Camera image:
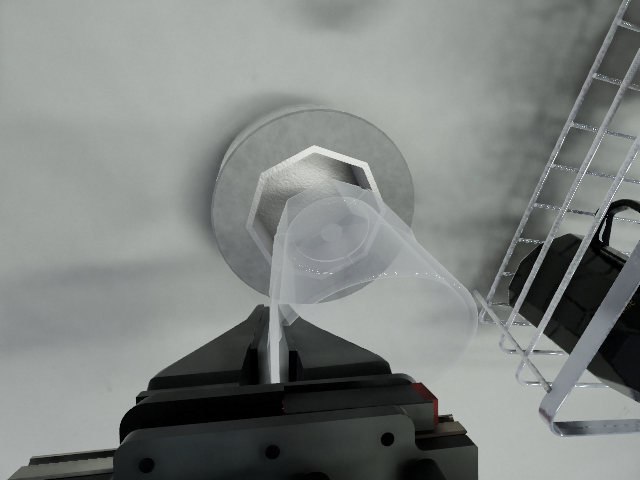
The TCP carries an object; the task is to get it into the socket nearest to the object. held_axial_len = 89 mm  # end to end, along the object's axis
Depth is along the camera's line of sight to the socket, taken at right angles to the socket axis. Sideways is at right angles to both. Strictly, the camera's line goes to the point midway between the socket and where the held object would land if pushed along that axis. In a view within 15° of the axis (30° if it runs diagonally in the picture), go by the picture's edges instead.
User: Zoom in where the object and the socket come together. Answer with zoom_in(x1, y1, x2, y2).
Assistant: zoom_in(160, 70, 480, 390)
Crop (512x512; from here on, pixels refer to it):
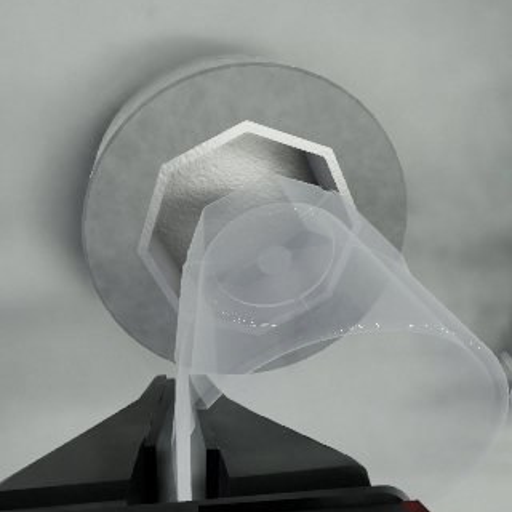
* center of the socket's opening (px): (253, 237)
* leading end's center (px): (272, 254)
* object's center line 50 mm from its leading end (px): (305, 346)
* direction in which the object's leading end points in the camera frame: [-0.17, -0.58, 0.80]
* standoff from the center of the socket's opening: 6.5 mm
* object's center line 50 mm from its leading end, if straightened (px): (309, 320)
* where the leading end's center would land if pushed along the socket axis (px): (269, 248)

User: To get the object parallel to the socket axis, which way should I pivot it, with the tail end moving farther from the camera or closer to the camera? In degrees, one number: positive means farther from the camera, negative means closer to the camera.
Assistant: -10

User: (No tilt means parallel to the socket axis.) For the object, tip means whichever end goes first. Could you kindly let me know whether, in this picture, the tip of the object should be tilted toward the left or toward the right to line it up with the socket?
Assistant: The tip should be tilted toward the left.

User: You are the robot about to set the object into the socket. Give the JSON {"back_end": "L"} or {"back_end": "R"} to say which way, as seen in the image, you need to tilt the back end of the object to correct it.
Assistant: {"back_end": "R"}

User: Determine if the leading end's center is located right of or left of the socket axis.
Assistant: right

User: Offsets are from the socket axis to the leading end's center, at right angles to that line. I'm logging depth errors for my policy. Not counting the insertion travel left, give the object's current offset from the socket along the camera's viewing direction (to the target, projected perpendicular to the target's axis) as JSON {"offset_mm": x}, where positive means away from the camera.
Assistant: {"offset_mm": 7.1}
